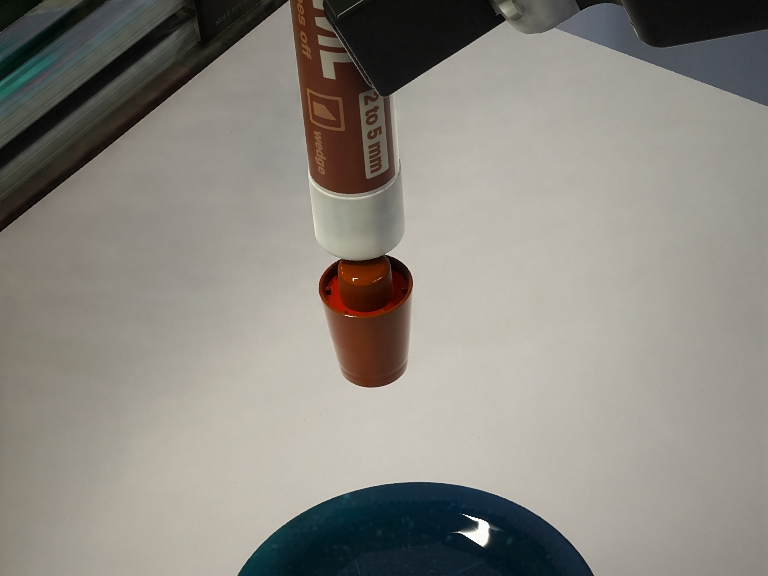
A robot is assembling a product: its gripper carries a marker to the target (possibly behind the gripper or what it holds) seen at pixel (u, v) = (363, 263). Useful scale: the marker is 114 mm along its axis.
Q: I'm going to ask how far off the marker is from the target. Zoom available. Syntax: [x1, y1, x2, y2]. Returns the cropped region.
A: [200, 0, 500, 300]
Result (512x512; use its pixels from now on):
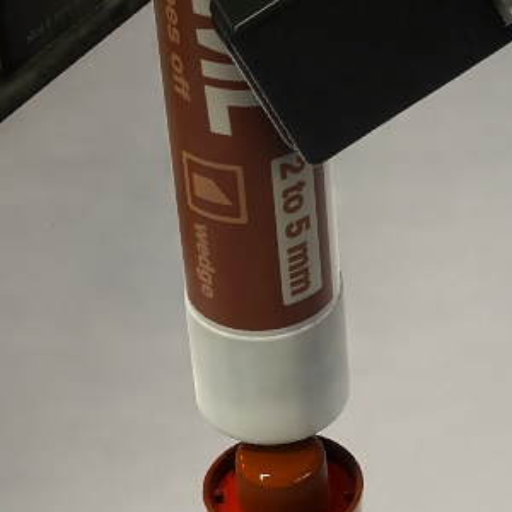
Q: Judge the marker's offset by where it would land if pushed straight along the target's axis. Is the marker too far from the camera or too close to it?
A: Too far from the camera, by 8.5 mm.
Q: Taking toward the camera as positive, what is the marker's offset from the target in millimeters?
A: -8.5 mm
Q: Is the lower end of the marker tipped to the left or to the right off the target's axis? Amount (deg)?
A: Left, 1°
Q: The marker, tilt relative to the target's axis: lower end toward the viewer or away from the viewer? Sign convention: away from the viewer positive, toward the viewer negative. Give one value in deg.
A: 1
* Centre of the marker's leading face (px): (273, 392)
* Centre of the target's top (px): (279, 450)
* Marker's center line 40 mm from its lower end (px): (247, 121)
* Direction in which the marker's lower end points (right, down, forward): [0.06, 0.72, 0.70]
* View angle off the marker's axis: 48°
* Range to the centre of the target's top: 38.0 cm
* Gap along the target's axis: 1.4 mm
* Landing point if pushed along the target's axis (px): (274, 401)
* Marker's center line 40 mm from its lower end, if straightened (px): (243, 119)
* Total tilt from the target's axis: 1°
